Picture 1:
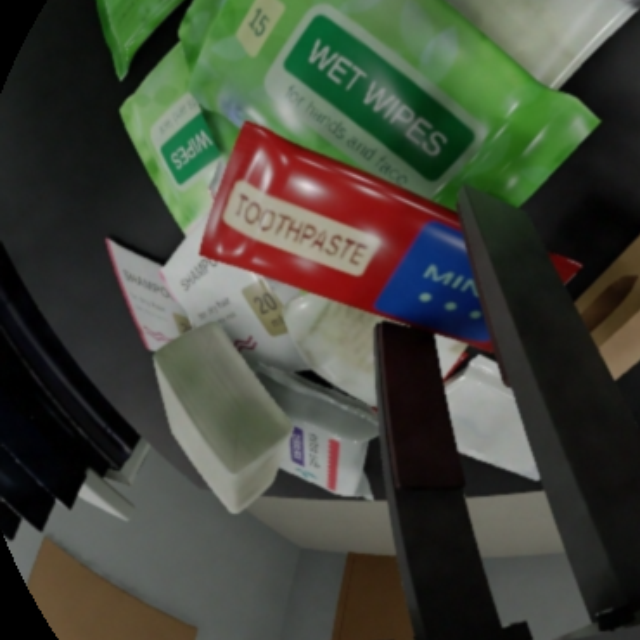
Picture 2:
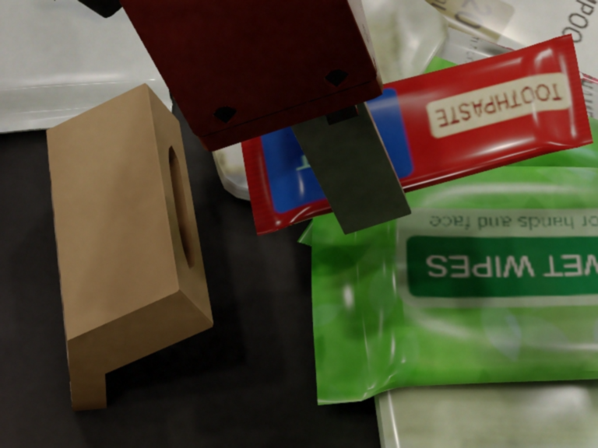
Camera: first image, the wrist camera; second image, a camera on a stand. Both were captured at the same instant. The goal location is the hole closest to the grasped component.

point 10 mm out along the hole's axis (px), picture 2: (209, 192)
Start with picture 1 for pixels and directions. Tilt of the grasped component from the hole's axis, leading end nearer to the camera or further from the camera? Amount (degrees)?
nearer, 9°
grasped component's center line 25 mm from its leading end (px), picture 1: (471, 290)
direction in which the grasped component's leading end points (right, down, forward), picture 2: [-0.96, 0.26, 0.06]
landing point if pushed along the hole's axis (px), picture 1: (576, 318)
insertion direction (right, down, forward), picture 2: [-0.89, 0.40, 0.24]
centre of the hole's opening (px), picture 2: (180, 205)
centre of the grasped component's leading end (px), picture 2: (245, 176)
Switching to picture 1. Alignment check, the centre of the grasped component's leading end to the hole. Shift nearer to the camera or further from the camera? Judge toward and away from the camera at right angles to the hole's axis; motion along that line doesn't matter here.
nearer
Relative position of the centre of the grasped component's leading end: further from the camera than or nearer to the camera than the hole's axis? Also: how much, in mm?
further, 6 mm
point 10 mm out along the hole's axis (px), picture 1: (570, 318)
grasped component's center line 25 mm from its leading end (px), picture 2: (325, 154)
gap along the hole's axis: 21 mm
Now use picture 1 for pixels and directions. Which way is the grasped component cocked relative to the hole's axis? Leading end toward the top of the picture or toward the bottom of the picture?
down
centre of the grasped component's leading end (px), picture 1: (536, 313)
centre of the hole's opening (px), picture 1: (588, 321)
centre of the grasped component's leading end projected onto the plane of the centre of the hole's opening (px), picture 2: (185, 204)
